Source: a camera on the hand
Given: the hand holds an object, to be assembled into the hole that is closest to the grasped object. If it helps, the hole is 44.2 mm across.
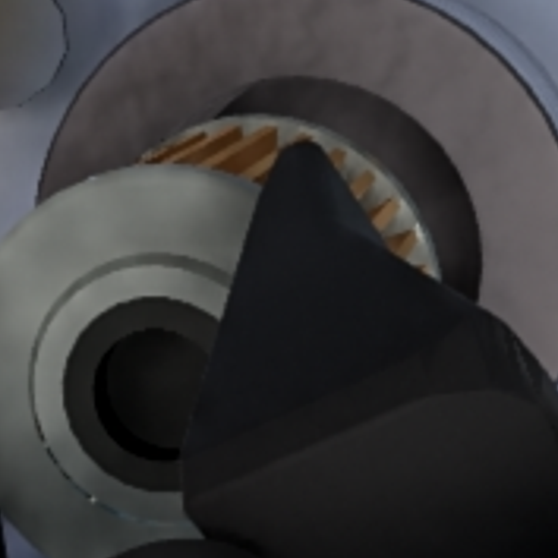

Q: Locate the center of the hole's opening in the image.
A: [298, 257]
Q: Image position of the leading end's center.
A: [260, 293]
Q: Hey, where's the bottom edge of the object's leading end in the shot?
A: [259, 467]
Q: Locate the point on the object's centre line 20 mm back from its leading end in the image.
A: [224, 328]
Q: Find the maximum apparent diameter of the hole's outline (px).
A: 365
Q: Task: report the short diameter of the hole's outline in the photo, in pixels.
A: 350
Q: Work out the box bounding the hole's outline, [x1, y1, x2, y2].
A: [124, 77, 481, 434]
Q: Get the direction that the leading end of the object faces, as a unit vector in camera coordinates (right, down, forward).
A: [0.26, -0.14, 0.95]
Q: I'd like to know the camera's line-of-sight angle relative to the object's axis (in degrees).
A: 16.1
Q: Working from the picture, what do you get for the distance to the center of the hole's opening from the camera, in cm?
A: 23.4 cm
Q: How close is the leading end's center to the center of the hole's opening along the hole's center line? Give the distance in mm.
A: Hard to tell from nearly end-on: probably 3 to 27 mm. A look from the side would help.
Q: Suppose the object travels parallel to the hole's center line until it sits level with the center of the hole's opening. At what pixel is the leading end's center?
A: [270, 284]
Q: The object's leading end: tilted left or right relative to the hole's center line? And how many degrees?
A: 0.8 degrees left
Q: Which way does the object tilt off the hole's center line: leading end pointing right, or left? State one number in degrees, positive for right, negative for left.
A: -0.8
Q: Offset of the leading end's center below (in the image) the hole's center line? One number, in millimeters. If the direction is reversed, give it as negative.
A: 3.5
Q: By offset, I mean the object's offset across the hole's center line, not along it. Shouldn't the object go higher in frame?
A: Yes
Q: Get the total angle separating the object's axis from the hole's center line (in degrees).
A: 1.6
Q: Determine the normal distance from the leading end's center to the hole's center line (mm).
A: 4.9
